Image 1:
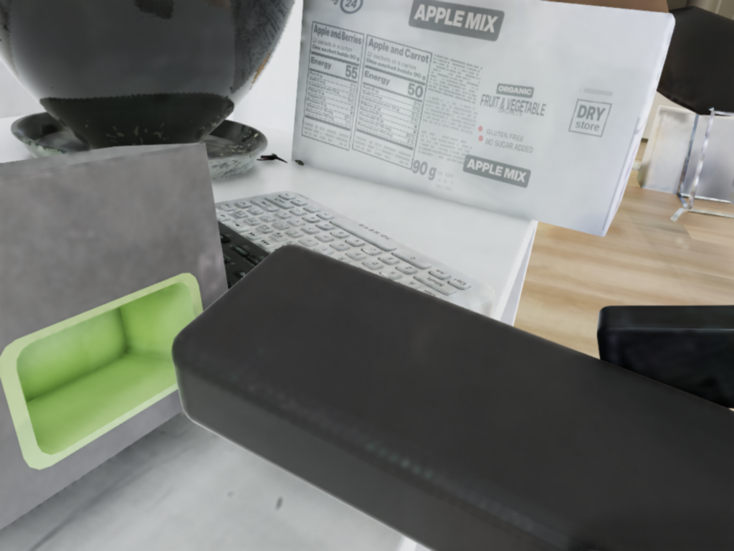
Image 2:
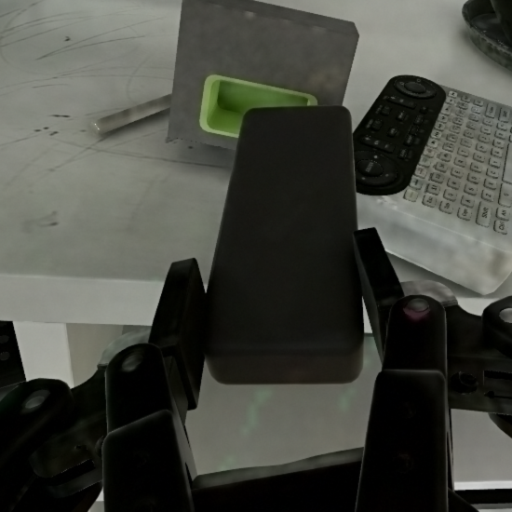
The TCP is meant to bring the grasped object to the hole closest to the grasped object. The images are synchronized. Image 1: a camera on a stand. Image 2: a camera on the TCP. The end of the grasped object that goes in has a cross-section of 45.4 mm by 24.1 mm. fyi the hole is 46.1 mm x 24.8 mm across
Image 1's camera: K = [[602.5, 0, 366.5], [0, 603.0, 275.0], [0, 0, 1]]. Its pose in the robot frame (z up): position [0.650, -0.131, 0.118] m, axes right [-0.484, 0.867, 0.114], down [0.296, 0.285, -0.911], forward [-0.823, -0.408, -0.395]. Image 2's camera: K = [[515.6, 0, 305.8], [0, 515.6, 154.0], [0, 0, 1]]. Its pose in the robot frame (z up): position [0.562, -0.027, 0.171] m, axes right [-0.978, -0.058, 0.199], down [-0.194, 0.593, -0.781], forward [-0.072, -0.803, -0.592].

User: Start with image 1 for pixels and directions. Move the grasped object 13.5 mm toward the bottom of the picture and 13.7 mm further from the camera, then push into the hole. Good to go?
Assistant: No. That move goes the wrong way. Tilt the grasped object's back end 13° toward the top of the picture and 11° nearer to the camera, pivoting on its leading end. Turn it 15° clockwise, as seen from its back end. Shift the grasped object 13.5 mm toward the bottom of the picture and 13.7 mm nearer to the camera. Then guide it straight in.
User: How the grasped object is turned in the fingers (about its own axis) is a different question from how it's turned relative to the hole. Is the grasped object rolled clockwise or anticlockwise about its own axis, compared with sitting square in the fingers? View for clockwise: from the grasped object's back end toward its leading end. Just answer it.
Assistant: clockwise
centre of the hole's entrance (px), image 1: [123, 360]
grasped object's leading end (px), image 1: [232, 319]
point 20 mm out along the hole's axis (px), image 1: [187, 373]
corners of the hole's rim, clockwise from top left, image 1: [11, 350], [187, 277], [203, 366], [42, 462]
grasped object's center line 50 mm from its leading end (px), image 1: [424, 406]
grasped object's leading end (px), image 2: [298, 124]
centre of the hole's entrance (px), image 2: [258, 113]
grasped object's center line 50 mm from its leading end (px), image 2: [292, 210]
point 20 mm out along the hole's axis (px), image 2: [253, 128]
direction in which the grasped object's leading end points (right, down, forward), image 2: [0.03, -0.66, 0.75]
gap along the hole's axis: 17.1 mm
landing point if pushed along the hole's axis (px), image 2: [299, 111]
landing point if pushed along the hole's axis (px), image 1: [180, 311]
